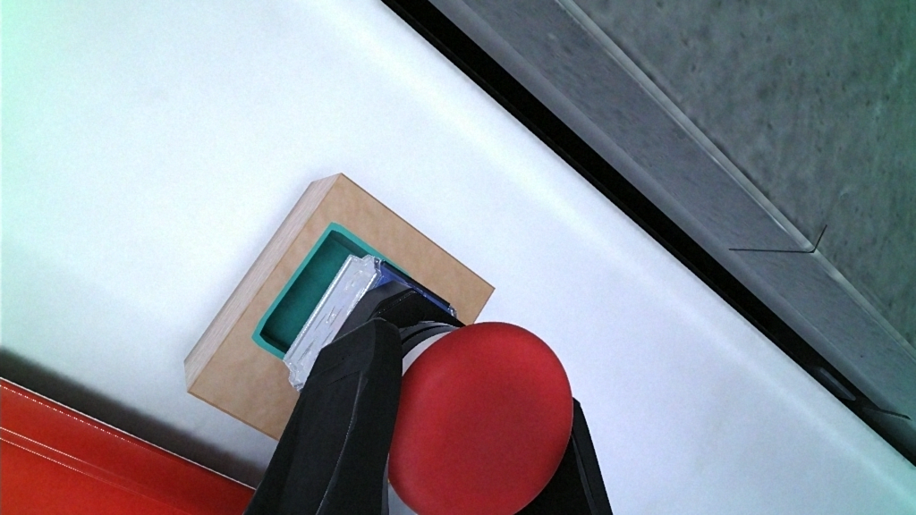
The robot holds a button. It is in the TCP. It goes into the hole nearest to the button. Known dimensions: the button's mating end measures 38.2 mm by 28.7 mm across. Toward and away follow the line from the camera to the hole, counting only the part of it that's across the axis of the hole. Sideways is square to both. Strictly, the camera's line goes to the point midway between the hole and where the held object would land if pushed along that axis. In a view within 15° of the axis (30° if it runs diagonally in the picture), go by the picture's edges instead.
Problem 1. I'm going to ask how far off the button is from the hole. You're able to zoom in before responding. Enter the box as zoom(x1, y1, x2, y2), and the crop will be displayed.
zoom(200, 135, 580, 515)
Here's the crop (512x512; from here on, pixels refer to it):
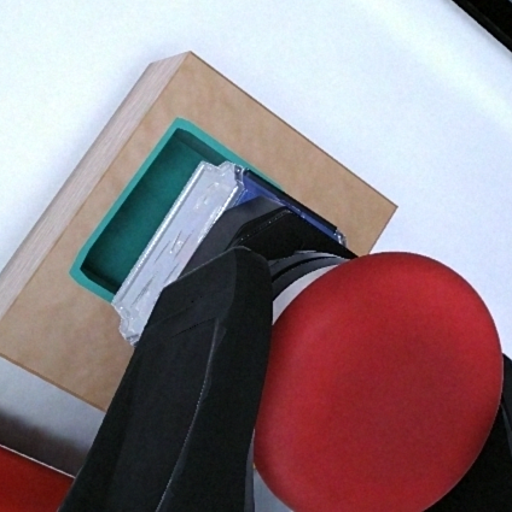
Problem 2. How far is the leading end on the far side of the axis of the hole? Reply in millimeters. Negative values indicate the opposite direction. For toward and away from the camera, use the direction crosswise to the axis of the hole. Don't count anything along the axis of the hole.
-0.4
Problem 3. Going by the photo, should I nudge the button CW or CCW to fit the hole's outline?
Nudge it 3° CW.
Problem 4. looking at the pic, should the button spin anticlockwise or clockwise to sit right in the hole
clockwise
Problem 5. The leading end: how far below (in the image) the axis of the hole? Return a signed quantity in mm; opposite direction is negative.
3.0
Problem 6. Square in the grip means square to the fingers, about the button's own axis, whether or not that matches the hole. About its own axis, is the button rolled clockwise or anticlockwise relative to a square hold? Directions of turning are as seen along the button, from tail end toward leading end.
Clockwise
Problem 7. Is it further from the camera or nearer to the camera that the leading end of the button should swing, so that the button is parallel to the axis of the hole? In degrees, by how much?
6° further
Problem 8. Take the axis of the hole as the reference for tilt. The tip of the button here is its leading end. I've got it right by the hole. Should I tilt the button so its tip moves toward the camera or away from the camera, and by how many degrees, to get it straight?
Tip away from the camera, 6°
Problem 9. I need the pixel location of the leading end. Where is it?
(213, 263)
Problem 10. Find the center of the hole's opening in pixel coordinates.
(182, 232)
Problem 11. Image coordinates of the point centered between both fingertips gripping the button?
(354, 322)
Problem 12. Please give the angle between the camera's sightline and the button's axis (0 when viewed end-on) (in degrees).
24
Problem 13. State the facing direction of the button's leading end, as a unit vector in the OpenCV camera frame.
[-0.46, -0.15, 0.88]
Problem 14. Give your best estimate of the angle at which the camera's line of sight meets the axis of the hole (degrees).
15
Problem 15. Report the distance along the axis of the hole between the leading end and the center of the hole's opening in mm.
33.7 mm
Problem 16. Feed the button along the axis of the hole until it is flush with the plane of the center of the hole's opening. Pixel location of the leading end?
(175, 242)
